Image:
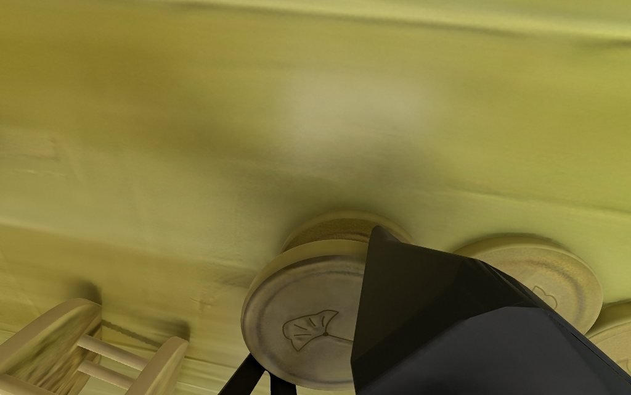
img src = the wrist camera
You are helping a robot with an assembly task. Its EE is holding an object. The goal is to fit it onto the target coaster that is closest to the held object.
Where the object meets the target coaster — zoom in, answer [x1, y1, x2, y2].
[240, 115, 520, 395]
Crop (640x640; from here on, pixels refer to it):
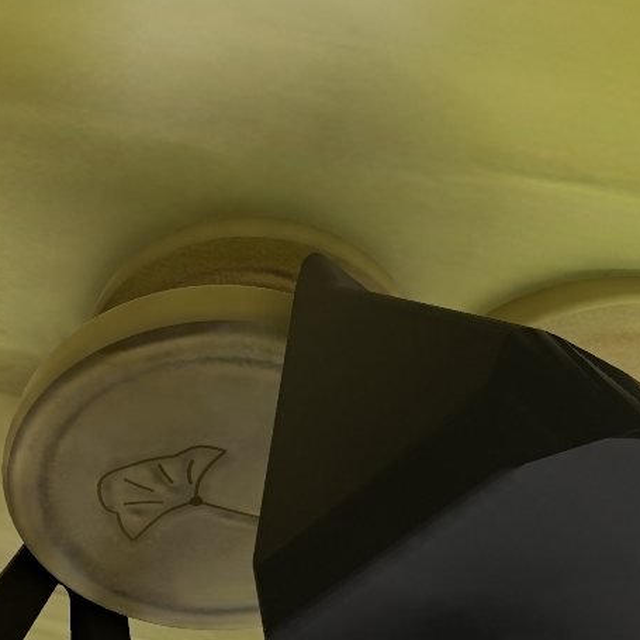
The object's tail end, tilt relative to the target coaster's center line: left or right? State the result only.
right
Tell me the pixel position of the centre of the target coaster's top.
(249,385)
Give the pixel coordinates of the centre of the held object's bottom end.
(216,455)
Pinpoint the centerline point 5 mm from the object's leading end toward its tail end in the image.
(217,477)
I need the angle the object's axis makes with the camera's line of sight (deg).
48.5°
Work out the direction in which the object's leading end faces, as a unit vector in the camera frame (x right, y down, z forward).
[0.01, -0.37, 0.93]
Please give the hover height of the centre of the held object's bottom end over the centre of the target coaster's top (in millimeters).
20.0 mm
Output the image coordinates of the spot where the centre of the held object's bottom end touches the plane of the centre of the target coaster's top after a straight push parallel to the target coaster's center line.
(220,383)
